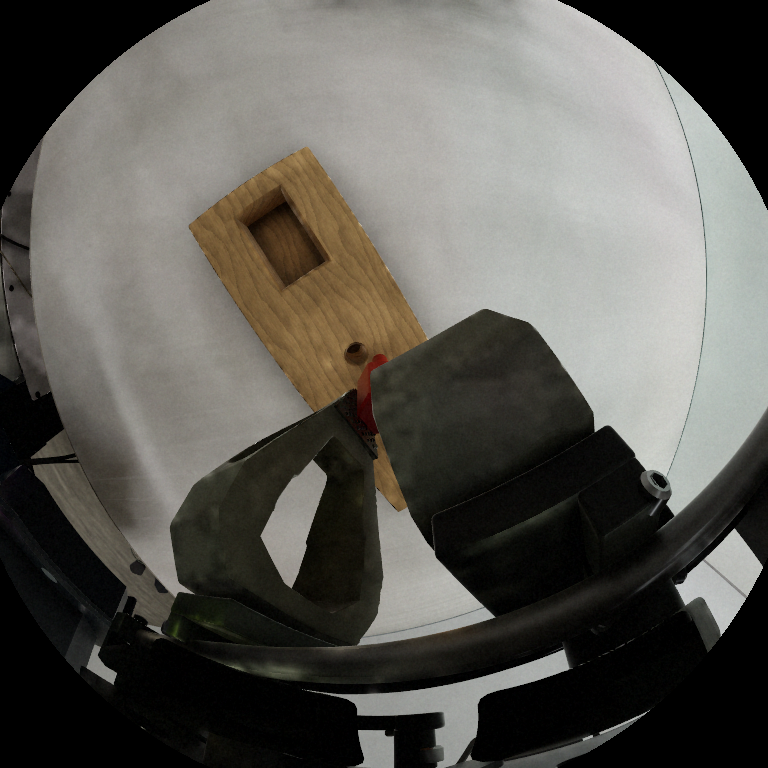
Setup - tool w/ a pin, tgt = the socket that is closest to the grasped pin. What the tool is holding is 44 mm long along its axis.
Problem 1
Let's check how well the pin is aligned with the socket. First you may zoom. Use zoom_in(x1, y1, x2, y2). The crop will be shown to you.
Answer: zoom_in(310, 310, 420, 420)
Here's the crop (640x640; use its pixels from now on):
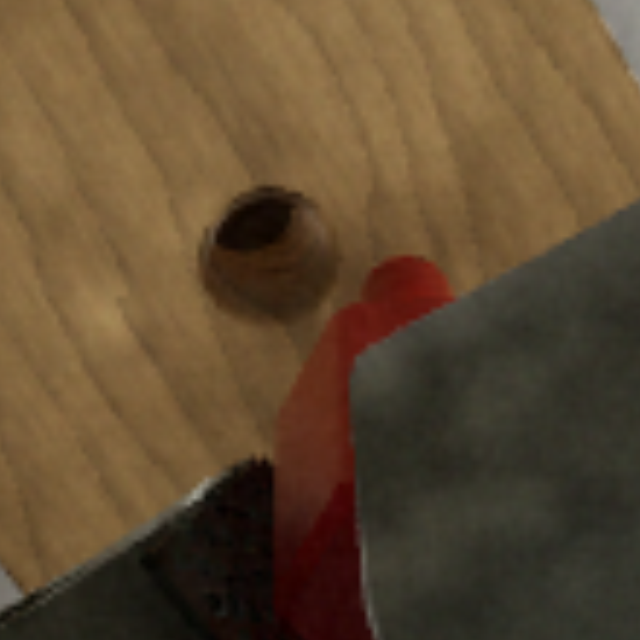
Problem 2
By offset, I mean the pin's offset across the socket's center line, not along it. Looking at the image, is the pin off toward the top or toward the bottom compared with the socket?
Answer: It's off toward the bottom of the image.
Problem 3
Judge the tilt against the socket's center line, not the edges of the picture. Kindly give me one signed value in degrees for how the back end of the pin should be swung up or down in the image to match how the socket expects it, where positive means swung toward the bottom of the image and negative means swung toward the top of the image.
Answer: -11.2°
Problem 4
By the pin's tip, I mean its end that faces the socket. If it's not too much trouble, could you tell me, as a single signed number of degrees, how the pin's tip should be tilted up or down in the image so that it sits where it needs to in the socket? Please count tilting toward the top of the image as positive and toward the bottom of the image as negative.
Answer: -11.2°
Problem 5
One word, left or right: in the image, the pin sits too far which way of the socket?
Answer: right
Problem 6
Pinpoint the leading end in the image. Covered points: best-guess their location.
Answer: (402, 271)
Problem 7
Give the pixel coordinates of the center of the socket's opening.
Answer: (269, 258)
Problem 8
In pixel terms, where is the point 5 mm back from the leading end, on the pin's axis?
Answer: (405, 299)
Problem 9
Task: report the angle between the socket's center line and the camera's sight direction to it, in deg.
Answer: 13.7 degrees
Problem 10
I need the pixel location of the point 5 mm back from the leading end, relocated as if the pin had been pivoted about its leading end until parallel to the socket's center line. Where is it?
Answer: (413, 286)
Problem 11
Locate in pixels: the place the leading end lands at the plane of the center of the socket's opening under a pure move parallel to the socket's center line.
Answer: (398, 266)
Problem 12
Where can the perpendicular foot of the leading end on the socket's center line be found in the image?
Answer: (272, 263)
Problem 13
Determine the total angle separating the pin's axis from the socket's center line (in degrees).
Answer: 13.1 degrees
